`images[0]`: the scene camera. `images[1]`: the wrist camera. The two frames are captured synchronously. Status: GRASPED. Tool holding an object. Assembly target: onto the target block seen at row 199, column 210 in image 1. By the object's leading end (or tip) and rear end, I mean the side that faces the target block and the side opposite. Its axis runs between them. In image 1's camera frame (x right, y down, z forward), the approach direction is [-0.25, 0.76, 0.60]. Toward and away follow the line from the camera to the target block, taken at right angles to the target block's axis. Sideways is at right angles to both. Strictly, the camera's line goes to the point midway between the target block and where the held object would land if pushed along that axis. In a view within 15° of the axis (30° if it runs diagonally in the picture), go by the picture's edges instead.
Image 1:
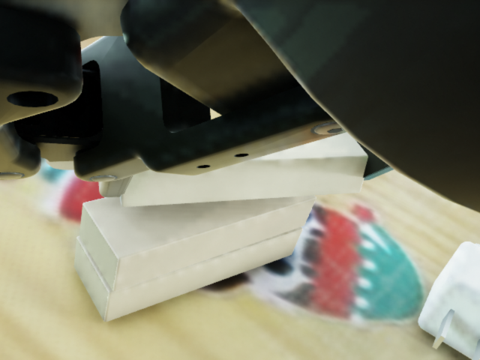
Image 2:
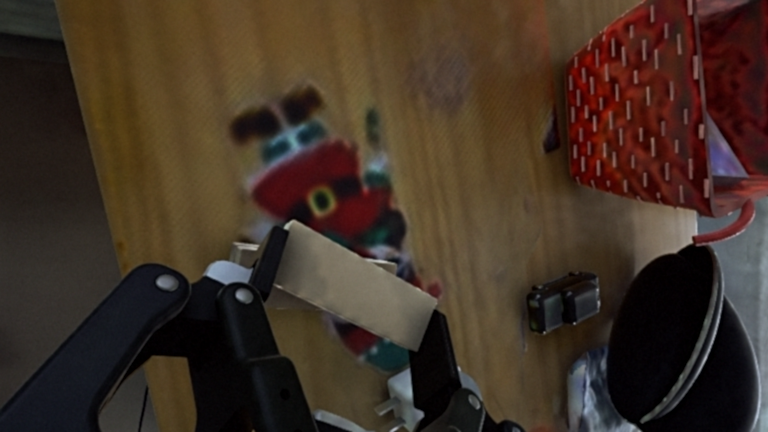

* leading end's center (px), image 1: (237, 177)
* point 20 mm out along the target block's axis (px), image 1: (224, 149)
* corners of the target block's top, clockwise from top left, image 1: (80, 201), (275, 155), (319, 197), (118, 260)
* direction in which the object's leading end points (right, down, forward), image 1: [-0.11, 0.83, 0.55]
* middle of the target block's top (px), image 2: (324, 283)
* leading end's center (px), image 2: (347, 288)
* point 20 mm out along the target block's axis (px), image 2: (340, 292)
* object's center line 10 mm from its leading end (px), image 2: (355, 289)
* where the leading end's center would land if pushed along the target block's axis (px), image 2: (341, 285)
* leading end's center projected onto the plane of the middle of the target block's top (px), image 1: (232, 194)
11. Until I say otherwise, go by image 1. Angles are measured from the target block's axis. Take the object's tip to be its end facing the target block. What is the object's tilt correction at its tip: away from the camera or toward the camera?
The tip needs 3° away from the camera.
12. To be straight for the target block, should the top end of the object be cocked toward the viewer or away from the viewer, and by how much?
Toward the viewer, 3°
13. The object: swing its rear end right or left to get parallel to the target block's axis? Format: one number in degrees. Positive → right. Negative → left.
8
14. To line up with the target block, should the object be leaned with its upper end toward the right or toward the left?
Its upper end should be leaned toward the right.
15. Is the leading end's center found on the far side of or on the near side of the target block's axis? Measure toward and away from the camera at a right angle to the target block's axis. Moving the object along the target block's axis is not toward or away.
far side
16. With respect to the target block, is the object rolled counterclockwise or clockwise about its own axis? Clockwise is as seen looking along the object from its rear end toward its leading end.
clockwise
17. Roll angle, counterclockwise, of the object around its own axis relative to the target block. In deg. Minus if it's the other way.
-22
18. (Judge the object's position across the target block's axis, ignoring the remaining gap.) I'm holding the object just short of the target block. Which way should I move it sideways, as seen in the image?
Left.
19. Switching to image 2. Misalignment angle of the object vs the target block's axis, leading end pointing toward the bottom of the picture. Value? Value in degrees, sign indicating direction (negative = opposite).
7
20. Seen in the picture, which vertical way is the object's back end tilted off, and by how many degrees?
Up, 7°
